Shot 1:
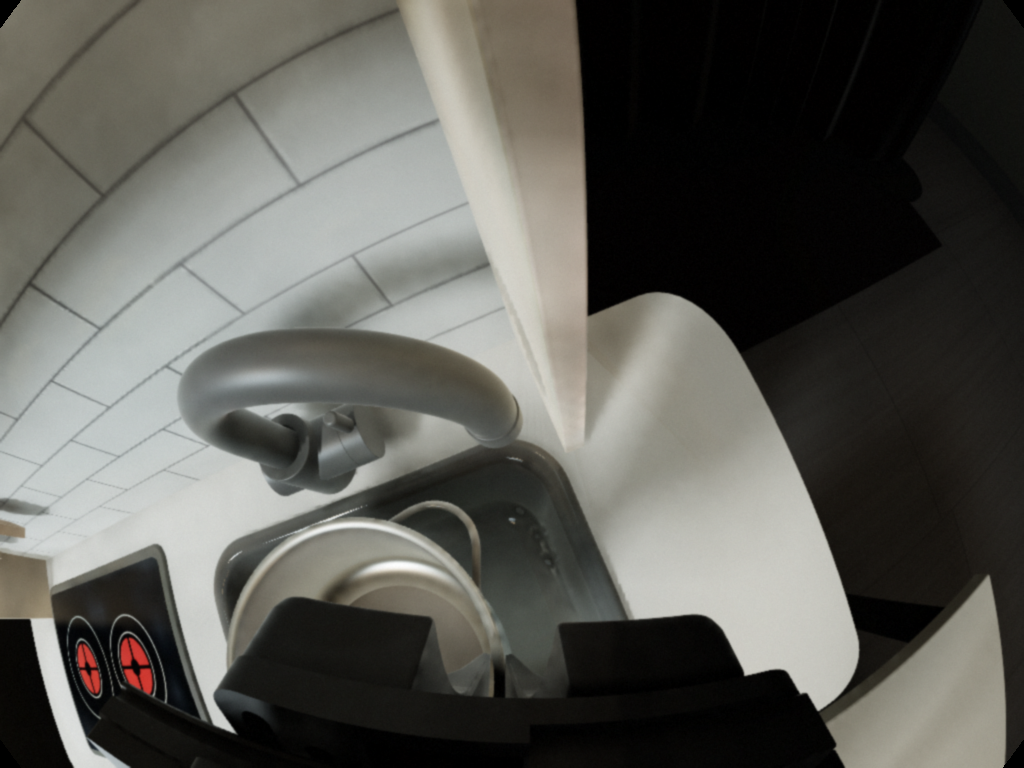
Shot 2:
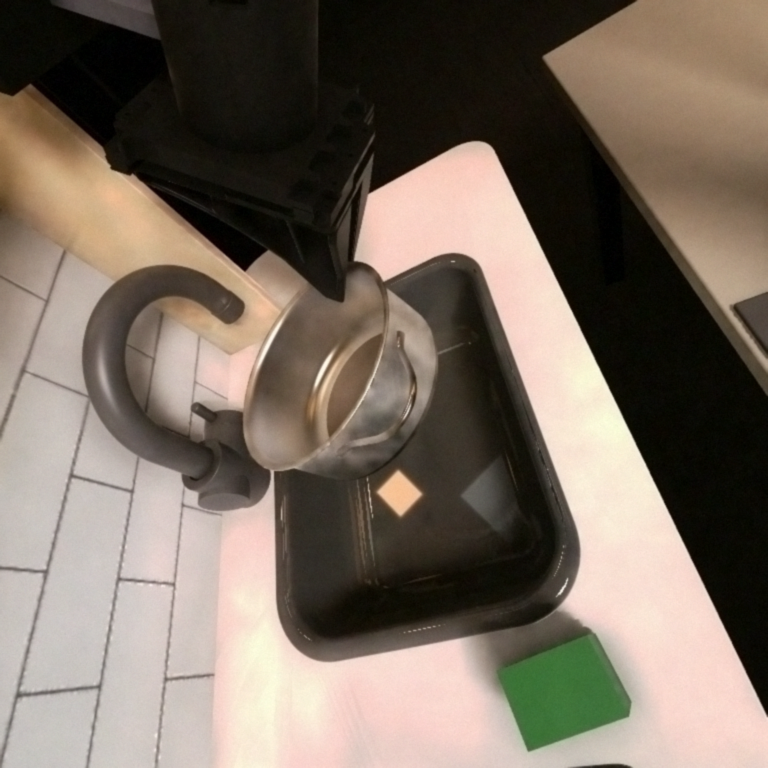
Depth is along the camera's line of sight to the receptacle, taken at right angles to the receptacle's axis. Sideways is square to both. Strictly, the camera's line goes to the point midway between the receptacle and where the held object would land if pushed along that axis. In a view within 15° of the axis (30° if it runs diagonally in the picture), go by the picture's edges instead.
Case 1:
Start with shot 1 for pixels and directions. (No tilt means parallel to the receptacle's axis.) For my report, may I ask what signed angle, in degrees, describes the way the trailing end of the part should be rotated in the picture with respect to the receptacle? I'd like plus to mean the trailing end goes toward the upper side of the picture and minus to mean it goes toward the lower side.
-16°
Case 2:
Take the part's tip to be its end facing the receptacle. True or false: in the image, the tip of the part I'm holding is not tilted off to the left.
True
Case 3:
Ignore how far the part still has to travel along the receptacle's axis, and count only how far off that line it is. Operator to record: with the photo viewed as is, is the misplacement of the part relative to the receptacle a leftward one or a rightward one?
Rightward
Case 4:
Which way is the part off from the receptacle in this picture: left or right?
right
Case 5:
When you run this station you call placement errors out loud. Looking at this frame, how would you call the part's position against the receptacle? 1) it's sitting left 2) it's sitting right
2
